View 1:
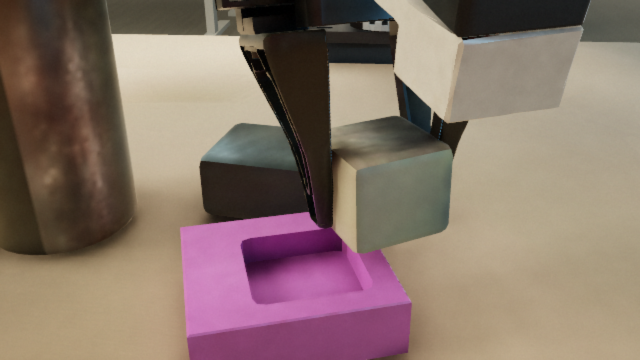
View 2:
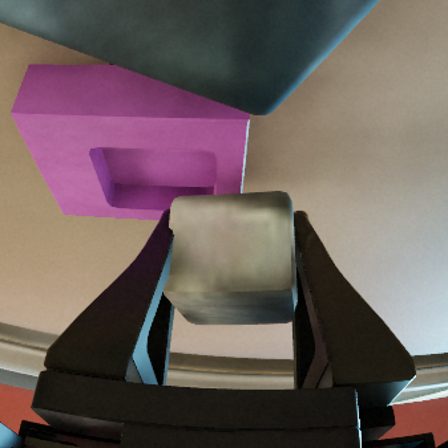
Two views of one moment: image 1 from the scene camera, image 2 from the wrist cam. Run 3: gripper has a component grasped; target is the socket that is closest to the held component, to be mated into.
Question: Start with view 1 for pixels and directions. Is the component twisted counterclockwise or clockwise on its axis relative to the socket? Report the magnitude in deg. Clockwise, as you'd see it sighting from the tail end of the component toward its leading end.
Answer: 10 degrees counterclockwise
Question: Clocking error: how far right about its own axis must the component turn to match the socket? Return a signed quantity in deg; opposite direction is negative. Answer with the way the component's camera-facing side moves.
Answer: -10
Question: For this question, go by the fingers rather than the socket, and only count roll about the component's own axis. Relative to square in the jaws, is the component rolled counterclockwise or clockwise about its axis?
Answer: Counterclockwise
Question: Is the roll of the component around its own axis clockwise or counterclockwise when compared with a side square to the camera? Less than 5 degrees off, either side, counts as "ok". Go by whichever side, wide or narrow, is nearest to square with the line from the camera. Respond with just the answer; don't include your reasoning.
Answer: Counterclockwise
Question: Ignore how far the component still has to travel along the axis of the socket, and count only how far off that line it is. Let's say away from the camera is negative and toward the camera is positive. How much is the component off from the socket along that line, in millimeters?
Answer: -8.2 mm
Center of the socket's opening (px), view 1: (303, 262)
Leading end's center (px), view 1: (378, 221)
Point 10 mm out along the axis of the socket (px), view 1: (303, 240)
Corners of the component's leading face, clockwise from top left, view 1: (313, 211), (397, 190), (448, 232), (356, 258)
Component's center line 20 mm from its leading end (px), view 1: (379, 175)
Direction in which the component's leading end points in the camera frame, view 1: [0.03, 0.90, 0.44]
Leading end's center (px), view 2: (237, 217)
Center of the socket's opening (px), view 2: (156, 182)
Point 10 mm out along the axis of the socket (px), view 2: (154, 206)
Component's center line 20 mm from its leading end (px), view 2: (235, 269)
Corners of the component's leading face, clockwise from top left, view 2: (172, 193), (288, 186), (293, 237), (196, 241)
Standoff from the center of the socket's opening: 13.9 mm
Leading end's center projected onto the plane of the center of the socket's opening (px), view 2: (237, 184)
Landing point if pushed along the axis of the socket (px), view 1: (377, 251)
